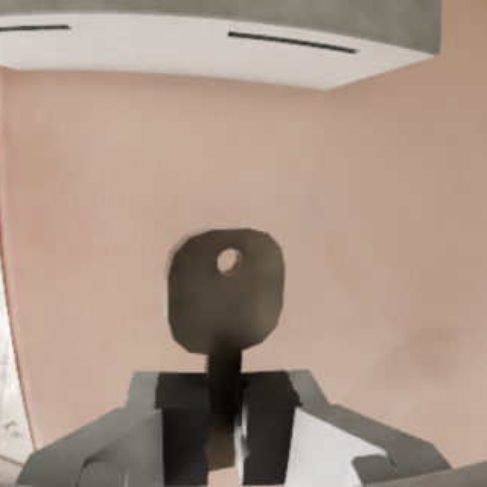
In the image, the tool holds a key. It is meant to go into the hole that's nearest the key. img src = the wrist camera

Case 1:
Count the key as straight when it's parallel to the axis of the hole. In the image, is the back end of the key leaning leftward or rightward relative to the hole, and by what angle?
Rightward, 5°

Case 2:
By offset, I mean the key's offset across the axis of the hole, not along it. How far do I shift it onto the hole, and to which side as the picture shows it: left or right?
9 mm to the right

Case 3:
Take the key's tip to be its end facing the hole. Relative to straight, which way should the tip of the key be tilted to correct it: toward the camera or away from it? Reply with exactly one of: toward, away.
toward

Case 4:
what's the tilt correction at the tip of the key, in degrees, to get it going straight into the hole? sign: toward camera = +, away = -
+2°

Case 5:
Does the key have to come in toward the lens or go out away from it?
out

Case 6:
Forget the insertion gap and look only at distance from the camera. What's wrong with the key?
Too close to the camera.

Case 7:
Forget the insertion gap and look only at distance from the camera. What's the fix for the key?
Move it away from the camera.
